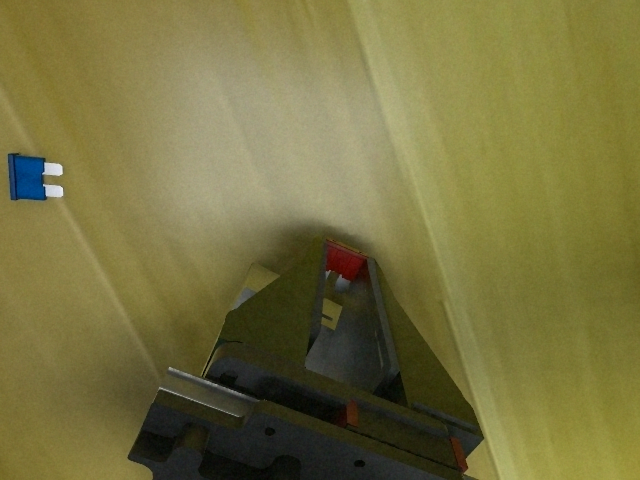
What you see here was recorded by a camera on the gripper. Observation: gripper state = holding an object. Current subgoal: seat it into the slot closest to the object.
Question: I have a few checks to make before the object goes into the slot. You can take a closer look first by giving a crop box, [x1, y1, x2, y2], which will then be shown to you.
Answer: [250, 230, 380, 360]
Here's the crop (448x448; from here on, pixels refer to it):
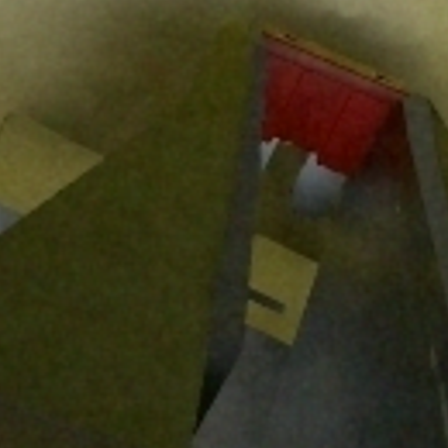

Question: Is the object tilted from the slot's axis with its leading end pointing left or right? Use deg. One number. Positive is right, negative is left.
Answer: 5

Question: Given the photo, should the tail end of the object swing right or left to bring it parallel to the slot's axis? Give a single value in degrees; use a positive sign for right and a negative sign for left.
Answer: 5

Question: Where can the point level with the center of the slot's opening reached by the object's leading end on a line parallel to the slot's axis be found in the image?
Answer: (218, 282)

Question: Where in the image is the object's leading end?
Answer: (268, 200)

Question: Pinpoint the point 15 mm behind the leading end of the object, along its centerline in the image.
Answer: (320, 91)

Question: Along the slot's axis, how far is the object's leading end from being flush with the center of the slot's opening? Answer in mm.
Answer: 12 mm

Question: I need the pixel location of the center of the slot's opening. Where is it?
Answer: (221, 279)

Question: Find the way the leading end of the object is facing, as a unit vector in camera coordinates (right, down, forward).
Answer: [-0.41, 0.89, 0.22]

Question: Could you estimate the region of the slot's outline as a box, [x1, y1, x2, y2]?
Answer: [154, 238, 289, 319]

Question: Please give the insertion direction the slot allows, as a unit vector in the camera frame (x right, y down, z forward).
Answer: [-0.49, 0.85, 0.21]

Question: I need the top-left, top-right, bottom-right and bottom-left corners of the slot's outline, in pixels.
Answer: (154, 238), (286, 304), (289, 319), (154, 252)
